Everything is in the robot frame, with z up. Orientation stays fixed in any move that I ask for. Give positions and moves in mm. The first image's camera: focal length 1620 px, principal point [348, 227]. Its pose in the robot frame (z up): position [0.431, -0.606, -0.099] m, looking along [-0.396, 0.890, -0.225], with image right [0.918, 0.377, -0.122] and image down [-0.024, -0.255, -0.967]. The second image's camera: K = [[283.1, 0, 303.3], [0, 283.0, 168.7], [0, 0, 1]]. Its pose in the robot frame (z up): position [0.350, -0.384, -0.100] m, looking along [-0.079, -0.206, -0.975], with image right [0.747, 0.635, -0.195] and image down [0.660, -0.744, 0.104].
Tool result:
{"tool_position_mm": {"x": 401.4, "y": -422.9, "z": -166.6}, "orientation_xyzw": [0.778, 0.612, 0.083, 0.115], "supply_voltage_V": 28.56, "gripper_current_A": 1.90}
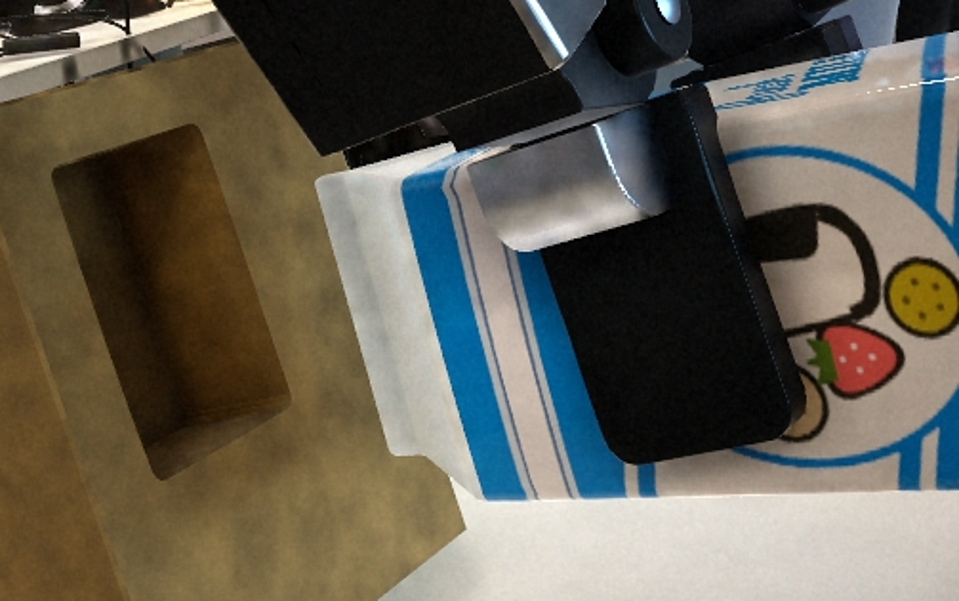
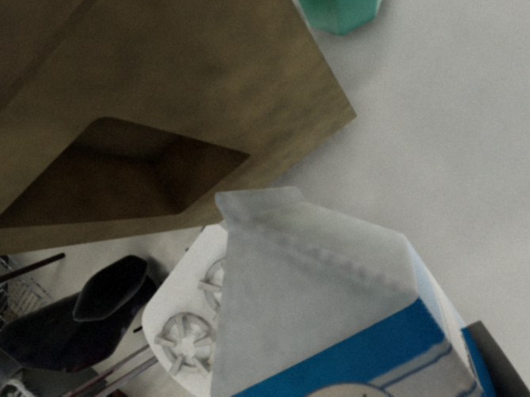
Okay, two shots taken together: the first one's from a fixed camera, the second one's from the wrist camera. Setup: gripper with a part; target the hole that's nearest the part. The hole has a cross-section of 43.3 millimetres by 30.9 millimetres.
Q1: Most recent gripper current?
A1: 1.90 A
